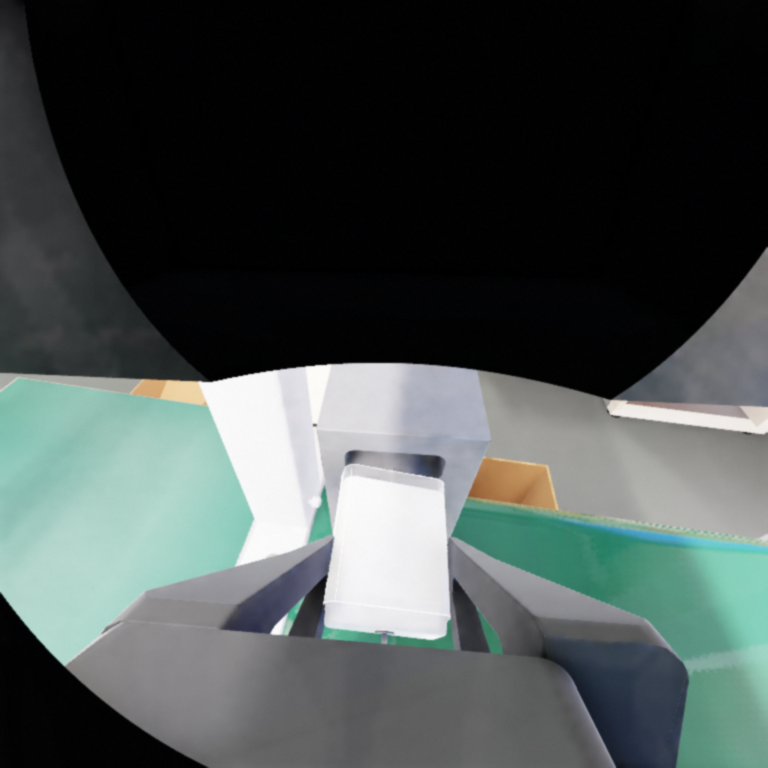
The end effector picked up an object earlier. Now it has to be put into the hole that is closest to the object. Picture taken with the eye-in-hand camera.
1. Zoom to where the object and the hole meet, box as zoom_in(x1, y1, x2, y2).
zoom_in(170, 380, 490, 700)
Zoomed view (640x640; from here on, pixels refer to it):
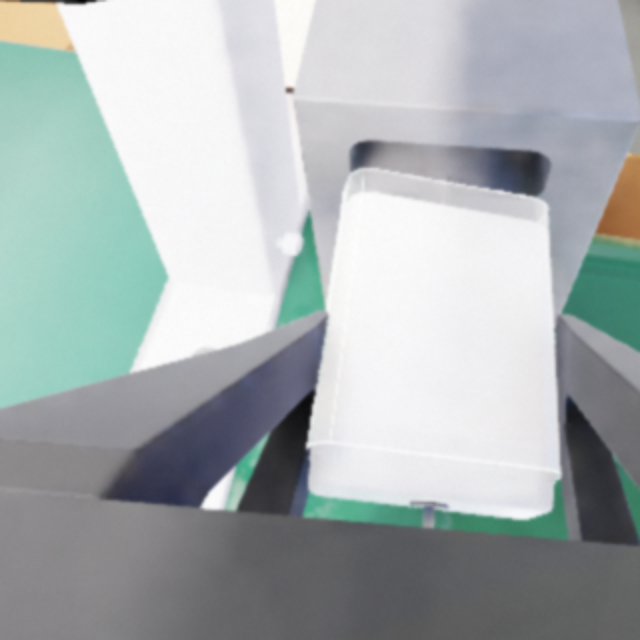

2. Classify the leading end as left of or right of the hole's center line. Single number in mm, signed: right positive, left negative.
0

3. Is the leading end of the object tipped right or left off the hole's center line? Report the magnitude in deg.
1 degree right

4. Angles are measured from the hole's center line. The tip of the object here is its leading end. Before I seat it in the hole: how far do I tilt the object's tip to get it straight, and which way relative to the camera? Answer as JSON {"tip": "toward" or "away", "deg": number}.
{"tip": "away", "deg": 3}

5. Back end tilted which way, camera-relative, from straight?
Away from the camera.

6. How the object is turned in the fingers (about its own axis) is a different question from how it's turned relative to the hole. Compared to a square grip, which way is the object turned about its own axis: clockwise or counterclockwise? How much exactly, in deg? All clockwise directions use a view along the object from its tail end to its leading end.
15 degrees clockwise

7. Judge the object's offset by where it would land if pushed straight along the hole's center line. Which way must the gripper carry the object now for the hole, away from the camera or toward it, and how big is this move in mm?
Away from the camera, 2 mm.

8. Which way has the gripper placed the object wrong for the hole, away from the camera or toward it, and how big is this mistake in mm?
Toward the camera, 2 mm.

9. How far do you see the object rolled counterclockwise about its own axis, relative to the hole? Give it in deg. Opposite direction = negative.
-12

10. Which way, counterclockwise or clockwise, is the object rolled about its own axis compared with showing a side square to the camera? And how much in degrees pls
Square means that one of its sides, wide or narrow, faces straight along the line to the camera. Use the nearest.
14 degrees clockwise
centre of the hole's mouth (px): (448,171)
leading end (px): (446,176)
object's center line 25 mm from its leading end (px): (440,294)
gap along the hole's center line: 2 mm
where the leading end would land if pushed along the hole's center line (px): (446,167)
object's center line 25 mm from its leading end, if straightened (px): (442,291)
